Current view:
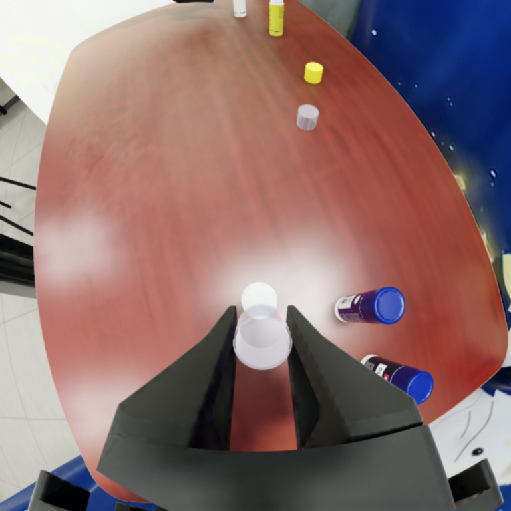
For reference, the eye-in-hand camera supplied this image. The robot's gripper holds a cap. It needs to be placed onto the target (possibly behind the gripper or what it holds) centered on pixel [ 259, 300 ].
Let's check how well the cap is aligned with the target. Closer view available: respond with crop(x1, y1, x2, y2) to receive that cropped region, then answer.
crop(170, 240, 310, 380)
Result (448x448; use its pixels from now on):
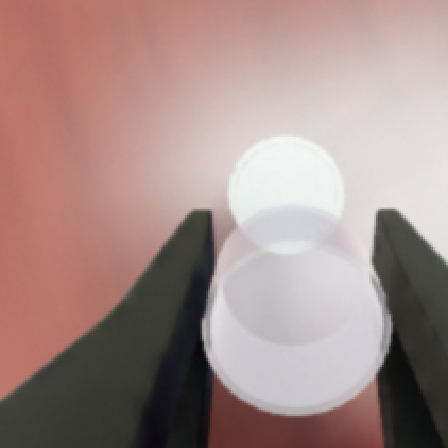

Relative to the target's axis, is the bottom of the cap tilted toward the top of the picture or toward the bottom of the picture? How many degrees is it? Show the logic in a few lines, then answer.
Bottom at (293,279)
20 mm back along its center line: (296,321)
If it were straight, that would be at (291,287)
The difference has a component of 34.1 px toward the bottom of the picture
At about 7.2 px/mm, that's 34.1 / 7.2 = 4.7 mm
Its tail end leans asin(4.7 / 20) = 14° that way, so its bottom points toward the top of the picture
Final answer: up, 14°

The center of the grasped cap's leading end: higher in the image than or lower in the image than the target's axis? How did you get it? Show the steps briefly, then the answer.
Bottom at (293,279), target at (285,193)
Gap along the axis ≈ 25.3 mm
Pushed straight on, it lands at (294,272)
Its miss has a component of 79.4 px toward the bottom of the picture
Scale that way ≈ 5.18 px/mm
Offset = 79.4 / 5.18 = 15.3 mm
Final answer: lower

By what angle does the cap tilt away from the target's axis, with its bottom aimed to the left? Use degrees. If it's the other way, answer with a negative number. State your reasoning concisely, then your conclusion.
Bottom at (293,279)
20 mm back along its center line: (296,321)
If it were straight, that would be at (291,287)
The difference has a component of 4.8 px to the right
At about 7.31 px/mm, that's 4.8 / 7.31 = 0.7 mm
Its tail end leans asin(0.7 / 20) = 2° that way, so its bottom points to the left
Final answer: 2
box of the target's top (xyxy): [228, 135, 343, 251]
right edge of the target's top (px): (344,192)
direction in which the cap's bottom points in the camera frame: [0.00, -0.01, 1.00]
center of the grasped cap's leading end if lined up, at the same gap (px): (282,185)
